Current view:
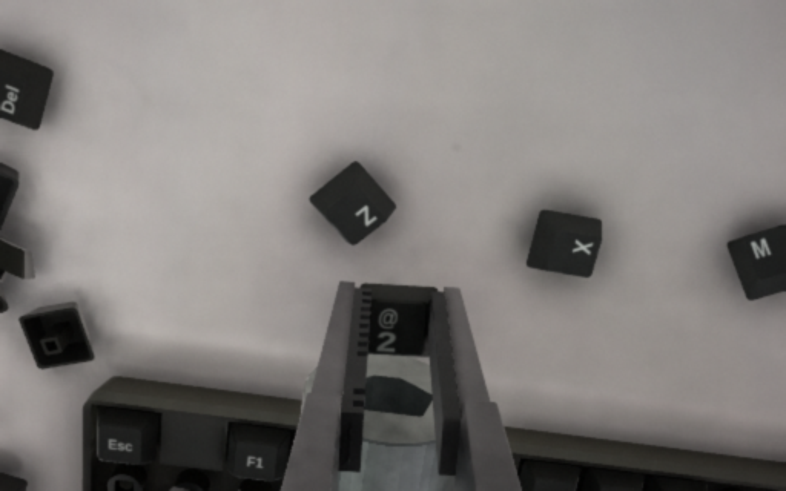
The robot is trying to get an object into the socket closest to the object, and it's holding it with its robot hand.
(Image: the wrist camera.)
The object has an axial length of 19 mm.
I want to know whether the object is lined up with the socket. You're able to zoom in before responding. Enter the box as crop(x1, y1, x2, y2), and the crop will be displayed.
crop(300, 270, 490, 460)
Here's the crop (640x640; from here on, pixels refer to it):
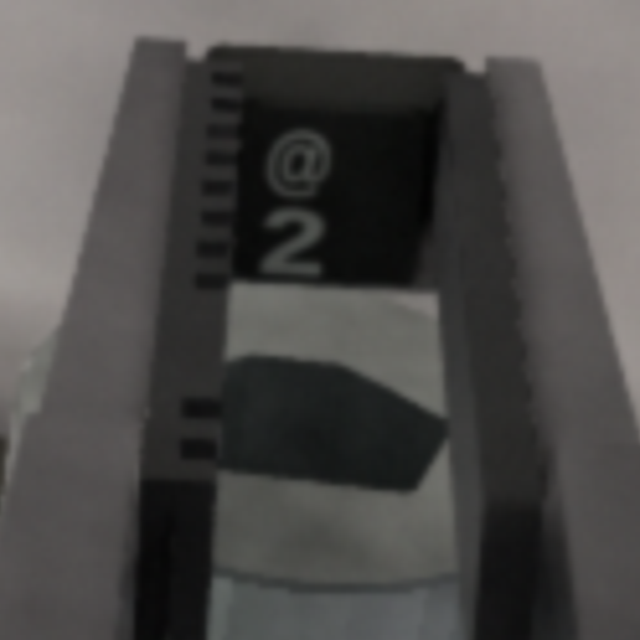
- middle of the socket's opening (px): [297, 417]
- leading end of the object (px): [320, 296]
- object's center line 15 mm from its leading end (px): [333, 104]
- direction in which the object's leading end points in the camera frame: [-0.06, 0.93, 0.37]
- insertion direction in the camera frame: [-0.14, 0.92, 0.37]
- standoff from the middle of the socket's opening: 8 mm
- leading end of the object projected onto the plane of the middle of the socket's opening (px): [304, 394]
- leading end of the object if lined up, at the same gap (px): [313, 317]

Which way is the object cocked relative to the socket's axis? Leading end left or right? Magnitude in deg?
right, 4.4°

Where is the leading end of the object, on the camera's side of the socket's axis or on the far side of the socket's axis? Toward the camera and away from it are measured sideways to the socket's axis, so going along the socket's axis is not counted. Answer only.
far side

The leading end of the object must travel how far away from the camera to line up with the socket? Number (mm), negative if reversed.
-3
